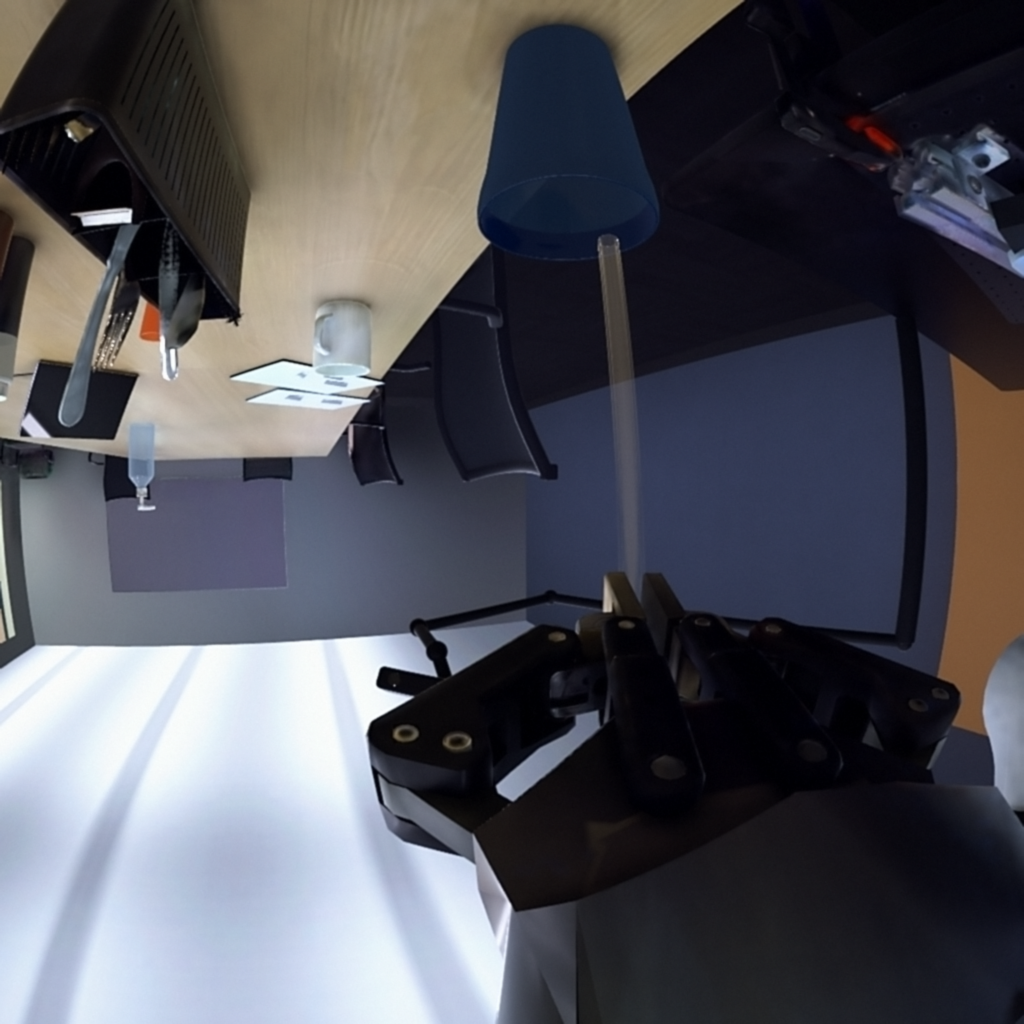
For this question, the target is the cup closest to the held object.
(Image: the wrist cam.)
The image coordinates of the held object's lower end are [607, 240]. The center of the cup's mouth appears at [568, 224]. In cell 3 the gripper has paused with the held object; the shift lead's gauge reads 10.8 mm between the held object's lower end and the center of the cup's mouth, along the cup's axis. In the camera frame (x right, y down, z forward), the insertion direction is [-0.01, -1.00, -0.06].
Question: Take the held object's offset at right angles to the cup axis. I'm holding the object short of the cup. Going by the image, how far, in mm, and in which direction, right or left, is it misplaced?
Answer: 17.7 mm, right

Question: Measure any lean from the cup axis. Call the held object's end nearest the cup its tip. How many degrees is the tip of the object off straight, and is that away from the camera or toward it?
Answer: 16.7°, away from the camera

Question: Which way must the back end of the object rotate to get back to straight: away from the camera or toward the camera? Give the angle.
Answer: Away from the camera, 16.7°

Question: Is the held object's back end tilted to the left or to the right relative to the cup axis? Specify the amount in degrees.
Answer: Right, 1.5°

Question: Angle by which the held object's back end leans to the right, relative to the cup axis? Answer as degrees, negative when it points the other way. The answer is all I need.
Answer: 1.5

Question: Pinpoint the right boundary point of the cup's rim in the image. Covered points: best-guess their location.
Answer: [655, 223]

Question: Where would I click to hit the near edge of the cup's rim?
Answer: [561, 176]

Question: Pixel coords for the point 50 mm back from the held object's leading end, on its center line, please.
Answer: [617, 327]

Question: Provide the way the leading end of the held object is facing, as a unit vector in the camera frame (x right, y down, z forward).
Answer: [0.02, -0.97, 0.23]

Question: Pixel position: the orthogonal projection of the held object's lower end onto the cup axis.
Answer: [569, 243]

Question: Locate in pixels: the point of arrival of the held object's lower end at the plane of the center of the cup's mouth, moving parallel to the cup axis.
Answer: [606, 221]
